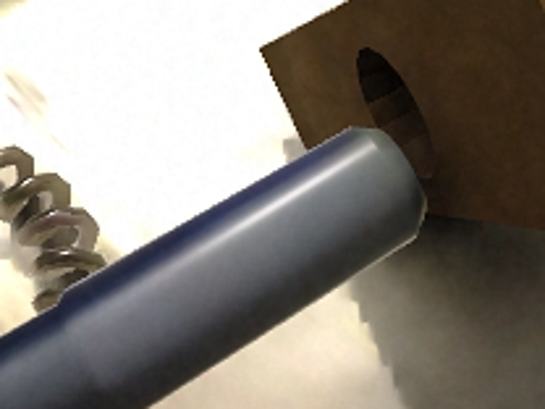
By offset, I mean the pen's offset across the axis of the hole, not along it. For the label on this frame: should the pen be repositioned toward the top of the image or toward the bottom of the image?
Top
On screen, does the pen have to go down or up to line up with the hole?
Up
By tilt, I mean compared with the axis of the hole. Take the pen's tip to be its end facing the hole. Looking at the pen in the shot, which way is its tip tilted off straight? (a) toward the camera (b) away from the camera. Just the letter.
a
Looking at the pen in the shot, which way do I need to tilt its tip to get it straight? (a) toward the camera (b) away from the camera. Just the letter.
b
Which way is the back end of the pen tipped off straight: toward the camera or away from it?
The back end is tipped away from the camera.
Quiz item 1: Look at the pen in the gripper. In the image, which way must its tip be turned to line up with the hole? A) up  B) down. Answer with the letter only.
B
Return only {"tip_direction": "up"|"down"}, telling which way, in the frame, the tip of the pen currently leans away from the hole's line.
{"tip_direction": "up"}
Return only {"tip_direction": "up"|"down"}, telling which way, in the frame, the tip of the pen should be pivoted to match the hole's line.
{"tip_direction": "down"}
